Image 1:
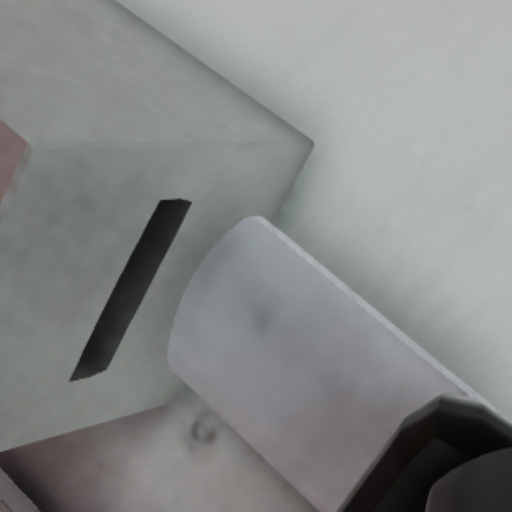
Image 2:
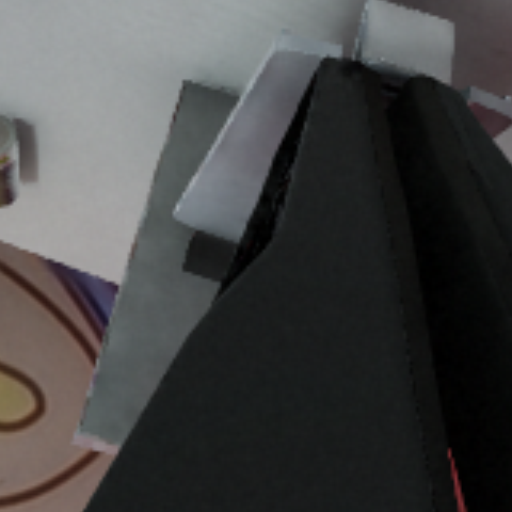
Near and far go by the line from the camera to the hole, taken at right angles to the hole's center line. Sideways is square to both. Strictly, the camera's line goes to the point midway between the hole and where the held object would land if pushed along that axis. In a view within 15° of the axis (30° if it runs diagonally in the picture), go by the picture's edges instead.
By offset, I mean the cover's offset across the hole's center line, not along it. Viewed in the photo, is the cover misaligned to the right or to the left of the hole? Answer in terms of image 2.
Left

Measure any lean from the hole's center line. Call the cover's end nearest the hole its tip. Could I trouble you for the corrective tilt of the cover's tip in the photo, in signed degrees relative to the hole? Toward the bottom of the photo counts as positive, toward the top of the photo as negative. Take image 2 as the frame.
-2°

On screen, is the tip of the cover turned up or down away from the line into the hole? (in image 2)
down

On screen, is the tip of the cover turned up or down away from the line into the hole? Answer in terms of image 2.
down

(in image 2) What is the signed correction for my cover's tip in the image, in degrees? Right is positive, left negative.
3°

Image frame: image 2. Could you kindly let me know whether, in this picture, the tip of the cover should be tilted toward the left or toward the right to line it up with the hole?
The tip should be tilted toward the right.

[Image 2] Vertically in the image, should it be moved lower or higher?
Lower

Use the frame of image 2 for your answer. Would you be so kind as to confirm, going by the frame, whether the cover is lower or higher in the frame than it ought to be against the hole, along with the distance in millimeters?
Higher, 4 mm

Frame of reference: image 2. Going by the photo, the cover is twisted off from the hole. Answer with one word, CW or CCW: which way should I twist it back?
CW

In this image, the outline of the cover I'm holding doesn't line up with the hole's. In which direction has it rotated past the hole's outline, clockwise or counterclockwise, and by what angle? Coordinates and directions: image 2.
Counterclockwise, 3°.
